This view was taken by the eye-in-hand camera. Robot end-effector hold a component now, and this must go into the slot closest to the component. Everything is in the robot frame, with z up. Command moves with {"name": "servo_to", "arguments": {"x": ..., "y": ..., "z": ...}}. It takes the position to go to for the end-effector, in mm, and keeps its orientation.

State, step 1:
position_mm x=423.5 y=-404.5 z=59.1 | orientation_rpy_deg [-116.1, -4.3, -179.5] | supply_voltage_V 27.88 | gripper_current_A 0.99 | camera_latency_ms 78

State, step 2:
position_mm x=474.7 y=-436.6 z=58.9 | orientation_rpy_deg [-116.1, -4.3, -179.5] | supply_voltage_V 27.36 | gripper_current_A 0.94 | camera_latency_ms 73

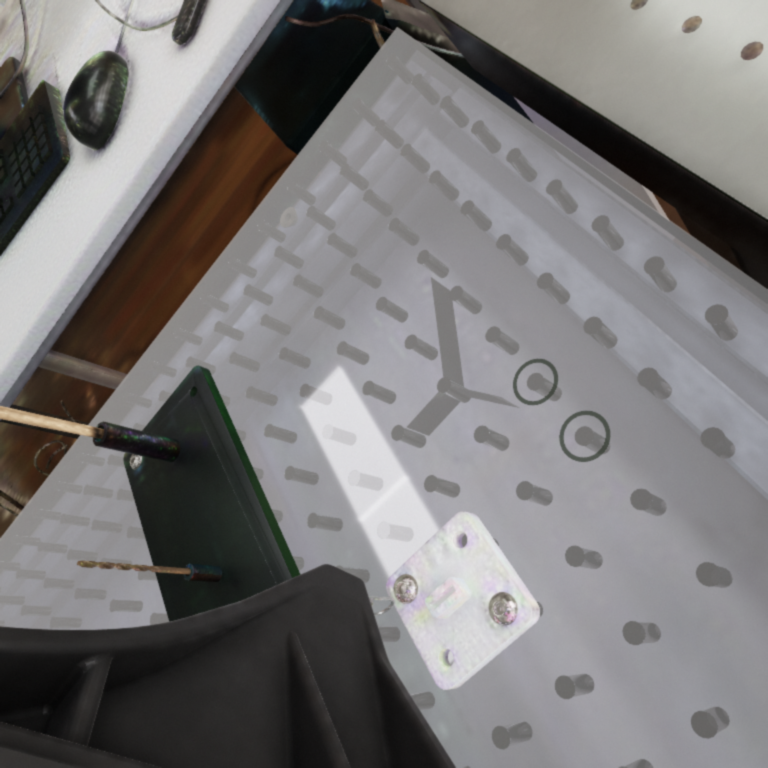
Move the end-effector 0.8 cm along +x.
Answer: {"name": "servo_to", "arguments": {"x": 482.7, "y": -436.6, "z": 58.9}}
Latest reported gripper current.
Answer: 0.94 A
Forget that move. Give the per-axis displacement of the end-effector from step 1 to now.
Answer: x=51.2 y=-32.1 z=-0.2
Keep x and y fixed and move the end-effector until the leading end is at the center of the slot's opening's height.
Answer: {"name": "servo_to", "arguments": {"x": 474.7, "y": -436.6, "z": 30.4}}
